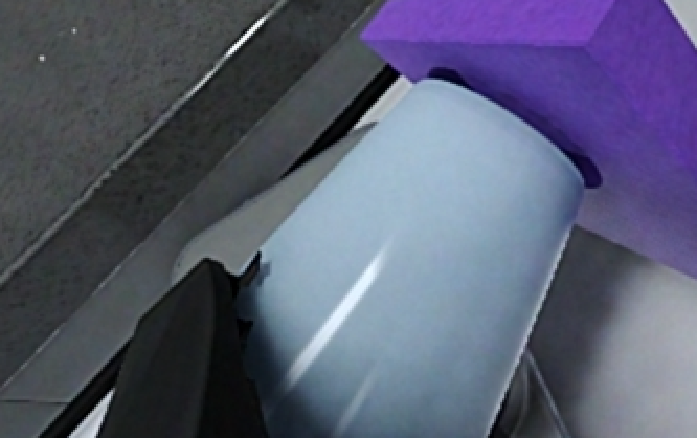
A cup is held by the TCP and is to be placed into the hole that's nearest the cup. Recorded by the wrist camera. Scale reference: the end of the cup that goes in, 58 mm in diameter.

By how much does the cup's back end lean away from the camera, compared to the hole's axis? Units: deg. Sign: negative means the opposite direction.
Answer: -1
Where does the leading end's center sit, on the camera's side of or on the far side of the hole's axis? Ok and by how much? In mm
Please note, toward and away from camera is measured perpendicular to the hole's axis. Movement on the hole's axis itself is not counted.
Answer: Unclear from this view: somewhere between 16.0 mm to the camera's side and 4.0 mm to the camera's side. I'd look again from closer, or from another side.
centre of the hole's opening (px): (510, 130)
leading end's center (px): (499, 135)
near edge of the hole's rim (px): (526, 106)
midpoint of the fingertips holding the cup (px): (321, 333)
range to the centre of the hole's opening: 15.2 cm
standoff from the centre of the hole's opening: 4.7 mm
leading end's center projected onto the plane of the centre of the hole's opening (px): (508, 122)
